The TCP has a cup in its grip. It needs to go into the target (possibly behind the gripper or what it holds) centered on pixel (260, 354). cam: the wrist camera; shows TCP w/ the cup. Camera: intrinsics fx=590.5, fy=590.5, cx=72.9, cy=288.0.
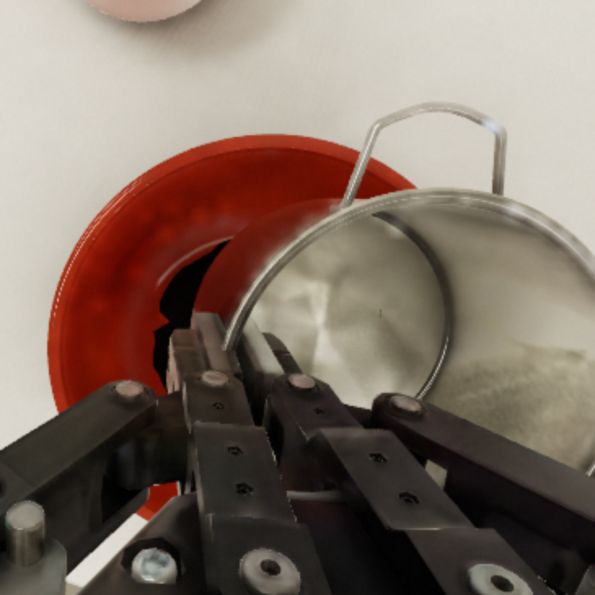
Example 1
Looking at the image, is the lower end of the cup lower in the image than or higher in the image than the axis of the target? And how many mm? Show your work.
Leading end at [319, 328], target at [260, 354]
Gap along the axis ≈ 14.4 mm
Pushed straight in, it lands at [306, 320]
Its miss has a component of 34.2 px toward the top of the picture
Scale that way ≈ 2.62 px/mm
Offset = 34.2 / 2.62 = 13.1 mm
So: Higher, 13.1 mm

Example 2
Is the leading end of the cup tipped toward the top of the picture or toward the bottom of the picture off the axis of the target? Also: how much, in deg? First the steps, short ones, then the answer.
Leading end at [319, 328]
50 mm back along its center line: [388, 372]
If it were straight, that would be at [384, 368]
The difference has a component of 3.4 px toward the bottom of the picture
At about 3.68 px/mm, that's 3.4 / 3.68 = 0.9 mm
Its rear end leans asin(0.9 / 50) = 1° that way, so its leading end points toward the top of the picture
So: Up, 1°
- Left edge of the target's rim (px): [58, 350]
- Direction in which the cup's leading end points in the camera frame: [0.05, -0.16, 0.99]
